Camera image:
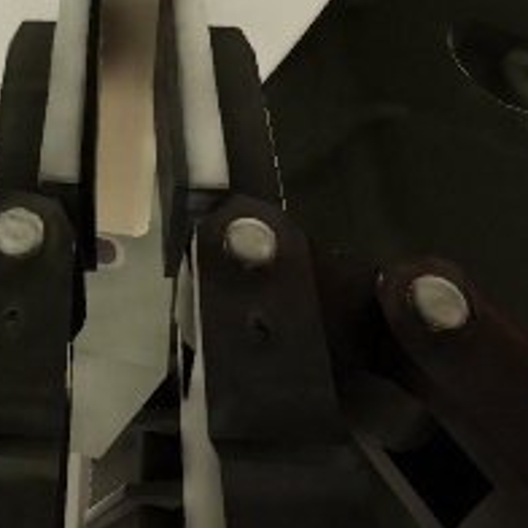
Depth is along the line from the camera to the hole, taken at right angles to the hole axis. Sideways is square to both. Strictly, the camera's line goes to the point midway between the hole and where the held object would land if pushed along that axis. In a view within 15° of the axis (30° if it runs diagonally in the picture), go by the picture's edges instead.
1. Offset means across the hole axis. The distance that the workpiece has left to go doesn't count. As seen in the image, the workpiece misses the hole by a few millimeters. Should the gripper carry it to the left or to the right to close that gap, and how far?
To the left, 3 mm
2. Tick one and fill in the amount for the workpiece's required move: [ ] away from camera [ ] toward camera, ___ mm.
Away from camera, 4 mm
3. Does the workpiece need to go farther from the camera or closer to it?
Farther from the camera, by 4 mm.
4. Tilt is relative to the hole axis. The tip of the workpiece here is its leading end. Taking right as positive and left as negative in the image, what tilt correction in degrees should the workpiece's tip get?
-13°
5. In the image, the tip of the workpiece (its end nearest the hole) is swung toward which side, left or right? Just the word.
right
